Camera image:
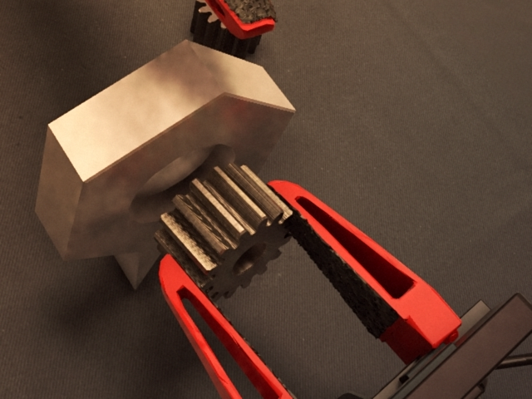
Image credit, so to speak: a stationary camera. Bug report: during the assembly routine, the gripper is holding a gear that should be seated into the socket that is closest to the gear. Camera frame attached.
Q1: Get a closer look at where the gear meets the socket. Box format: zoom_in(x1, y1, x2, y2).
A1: zoom_in(110, 100, 340, 330)
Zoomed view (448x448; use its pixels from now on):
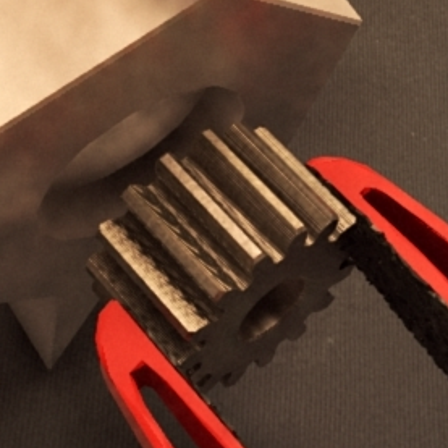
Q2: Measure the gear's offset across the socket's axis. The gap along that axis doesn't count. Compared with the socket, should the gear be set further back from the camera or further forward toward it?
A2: Further back
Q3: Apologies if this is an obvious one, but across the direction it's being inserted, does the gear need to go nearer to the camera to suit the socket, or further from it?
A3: further
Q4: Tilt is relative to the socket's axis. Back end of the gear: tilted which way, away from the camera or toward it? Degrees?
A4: Toward the camera, 7.1°
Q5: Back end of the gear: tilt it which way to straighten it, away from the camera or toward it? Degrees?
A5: Away from the camera, 7.1°
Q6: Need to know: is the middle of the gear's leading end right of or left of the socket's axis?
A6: right
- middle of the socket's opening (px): [143, 166]
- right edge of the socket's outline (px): [243, 99]
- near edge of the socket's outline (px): [115, 124]
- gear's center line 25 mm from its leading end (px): [271, 307]
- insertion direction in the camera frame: [-0.56, -0.78, 0.29]
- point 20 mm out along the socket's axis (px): [201, 251]
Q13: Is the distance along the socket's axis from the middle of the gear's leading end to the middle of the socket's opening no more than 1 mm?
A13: no
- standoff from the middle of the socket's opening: 12.7 mm
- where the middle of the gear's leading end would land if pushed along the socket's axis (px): [144, 156]
